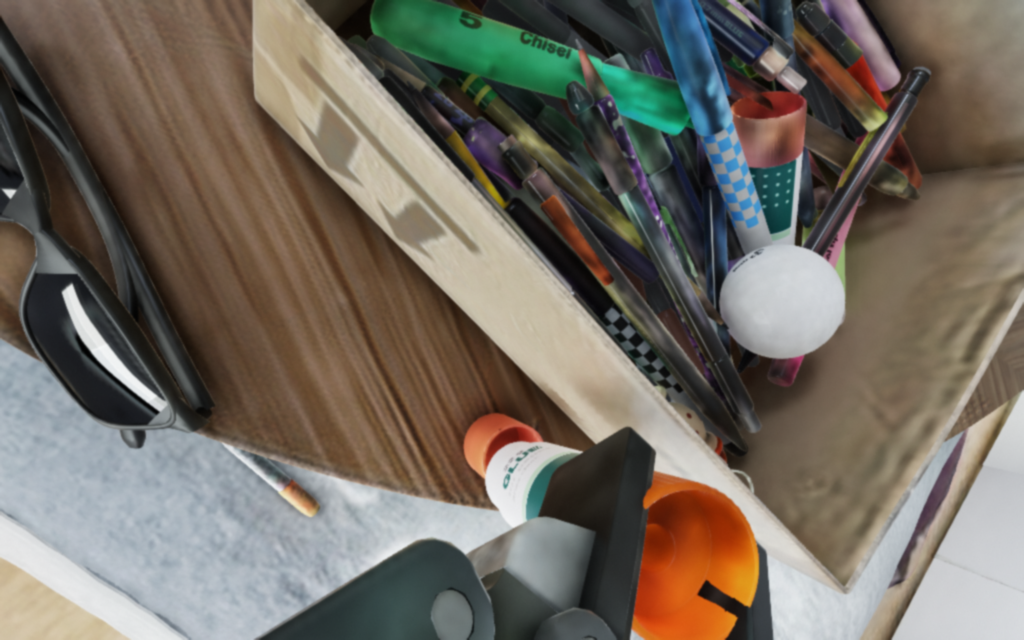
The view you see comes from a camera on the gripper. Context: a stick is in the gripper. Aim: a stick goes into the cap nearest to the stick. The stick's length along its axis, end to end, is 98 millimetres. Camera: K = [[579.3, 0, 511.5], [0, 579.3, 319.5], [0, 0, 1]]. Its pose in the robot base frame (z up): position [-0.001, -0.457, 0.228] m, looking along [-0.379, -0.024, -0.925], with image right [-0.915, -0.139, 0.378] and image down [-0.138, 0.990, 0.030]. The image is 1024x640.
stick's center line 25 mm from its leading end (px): (545, 491)

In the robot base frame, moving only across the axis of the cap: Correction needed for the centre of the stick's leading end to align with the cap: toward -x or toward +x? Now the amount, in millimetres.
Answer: 11.6 mm -x

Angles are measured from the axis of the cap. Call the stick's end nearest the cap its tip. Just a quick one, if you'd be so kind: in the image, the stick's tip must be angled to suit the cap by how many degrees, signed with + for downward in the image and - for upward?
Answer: -9°

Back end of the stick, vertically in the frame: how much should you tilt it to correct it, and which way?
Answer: 9°, down
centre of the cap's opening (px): (515, 458)

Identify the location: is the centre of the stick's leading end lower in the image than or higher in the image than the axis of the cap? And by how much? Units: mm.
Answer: 2.8 mm higher

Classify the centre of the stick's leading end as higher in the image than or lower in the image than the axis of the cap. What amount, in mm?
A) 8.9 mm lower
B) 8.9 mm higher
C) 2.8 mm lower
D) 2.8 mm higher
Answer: D

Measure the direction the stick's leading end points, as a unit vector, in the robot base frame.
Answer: [-0.14, 0.13, -0.98]

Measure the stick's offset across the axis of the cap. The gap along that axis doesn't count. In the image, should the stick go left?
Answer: No

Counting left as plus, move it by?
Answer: -11.3 mm

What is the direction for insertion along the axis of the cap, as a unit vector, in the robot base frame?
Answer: [0.00, 0.00, -1.00]
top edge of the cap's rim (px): (515, 426)

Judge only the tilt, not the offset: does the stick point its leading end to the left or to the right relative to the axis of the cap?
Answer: right

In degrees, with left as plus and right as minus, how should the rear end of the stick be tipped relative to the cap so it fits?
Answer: -7°

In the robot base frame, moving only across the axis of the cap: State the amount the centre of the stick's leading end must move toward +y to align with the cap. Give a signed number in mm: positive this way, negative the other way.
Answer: 1.0

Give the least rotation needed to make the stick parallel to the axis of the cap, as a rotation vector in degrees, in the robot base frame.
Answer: [-8, -8, 0]
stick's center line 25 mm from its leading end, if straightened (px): (555, 503)
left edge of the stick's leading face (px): (485, 482)
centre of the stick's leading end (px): (520, 478)
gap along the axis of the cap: 32.1 mm
